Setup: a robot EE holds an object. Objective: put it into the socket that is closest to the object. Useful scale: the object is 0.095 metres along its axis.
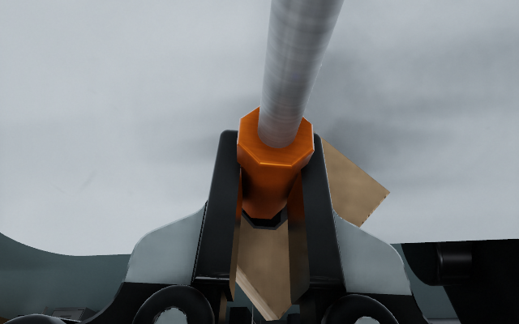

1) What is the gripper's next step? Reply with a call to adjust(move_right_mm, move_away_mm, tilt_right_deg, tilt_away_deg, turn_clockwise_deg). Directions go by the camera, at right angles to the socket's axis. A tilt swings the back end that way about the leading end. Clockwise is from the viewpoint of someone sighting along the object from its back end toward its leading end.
adjust(2.0, 1.9, 0, 6, 0)
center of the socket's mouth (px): (265, 204)
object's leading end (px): (261, 196)
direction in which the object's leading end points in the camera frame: [-0.07, 0.46, 0.88]
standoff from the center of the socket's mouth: 9.9 mm
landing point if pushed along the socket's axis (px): (259, 207)
